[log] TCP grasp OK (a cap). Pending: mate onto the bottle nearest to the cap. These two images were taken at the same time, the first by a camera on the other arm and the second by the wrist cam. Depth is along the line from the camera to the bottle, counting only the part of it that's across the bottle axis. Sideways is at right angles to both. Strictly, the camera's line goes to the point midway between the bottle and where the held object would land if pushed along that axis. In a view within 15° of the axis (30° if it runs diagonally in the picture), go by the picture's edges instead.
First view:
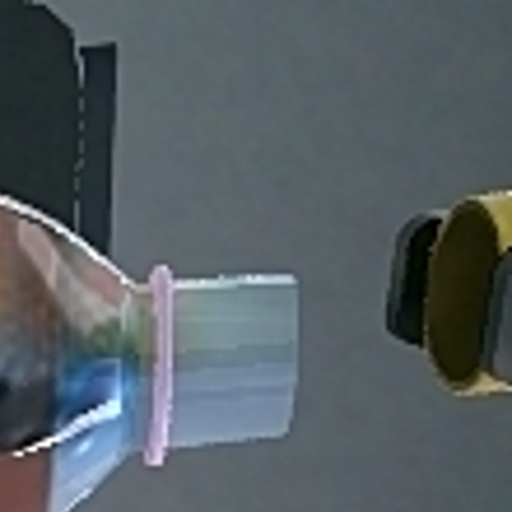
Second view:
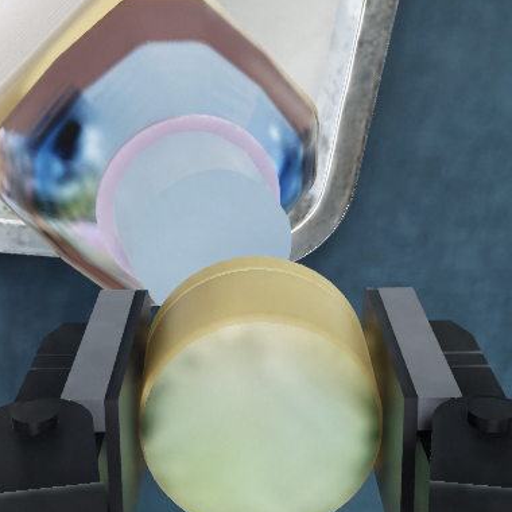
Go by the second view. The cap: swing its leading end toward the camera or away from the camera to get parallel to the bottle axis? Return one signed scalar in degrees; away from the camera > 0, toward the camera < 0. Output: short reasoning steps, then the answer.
Leading end at (255, 357)
20 mm back along its center line: (259, 427)
If it were straight, that would be at (292, 430)
The difference has a component of 15.7 px toward the camera
At about 6.57 px/mm, that's 15.7 / 6.57 = 2.4 mm
Its tail end leans asin(2.4 / 20) = 7° that way, so its leading end points away from the camera
=> -7
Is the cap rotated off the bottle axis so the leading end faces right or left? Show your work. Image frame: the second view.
Leading end at (255, 357)
20 mm back along its center line: (259, 427)
If it were straight, that would be at (292, 430)
The difference has a component of 28.6 px left
At about 7.81 px/mm, that's 28.6 / 7.81 = 3.7 mm
Its tail end leans asin(3.7 / 20) = 11° that way, so its leading end points right
=> right
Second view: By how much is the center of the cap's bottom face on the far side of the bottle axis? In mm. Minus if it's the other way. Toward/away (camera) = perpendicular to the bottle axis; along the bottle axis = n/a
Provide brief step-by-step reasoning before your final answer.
The second view: leading end at (255, 357), bottle at (212, 247)
The first view: leading end at (462, 296), bottle at (288, 354)
Let g be the gap along the axis, d the offset away from the second view's camera, and s the offset to the right in the second view
s ≈ -2.1 mm
In the second view it looks 17.2 mm out along the axis: 0.42 g + 0.91 d + 0.01 s = 17.2
In the first view it looks 25.3 mm out along the axis: 0.99 g + 0.06 d + 0.09 s = 25.3
Solving: g = 25.3 mm, d = 7.2 mm
=> 7.2
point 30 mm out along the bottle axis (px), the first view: (490, 338)
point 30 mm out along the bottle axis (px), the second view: (256, 326)
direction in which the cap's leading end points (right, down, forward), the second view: [0.00, -0.29, 0.96]
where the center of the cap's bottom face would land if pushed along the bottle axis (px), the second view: (220, 288)
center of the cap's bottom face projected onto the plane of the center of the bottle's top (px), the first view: (292, 311)
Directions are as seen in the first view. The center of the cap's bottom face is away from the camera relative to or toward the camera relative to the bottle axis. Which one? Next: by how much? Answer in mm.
toward, 2.6 mm
